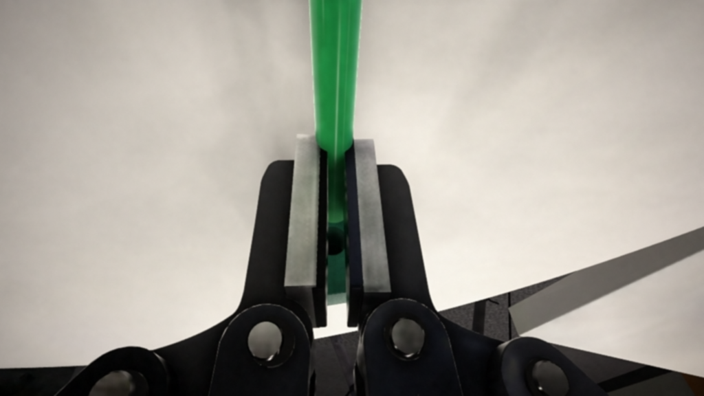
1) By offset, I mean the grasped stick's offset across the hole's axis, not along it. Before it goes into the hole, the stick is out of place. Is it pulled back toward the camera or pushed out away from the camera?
Pushed out

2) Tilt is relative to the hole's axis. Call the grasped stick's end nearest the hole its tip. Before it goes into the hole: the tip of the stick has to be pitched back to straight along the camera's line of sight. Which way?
Away from the lens
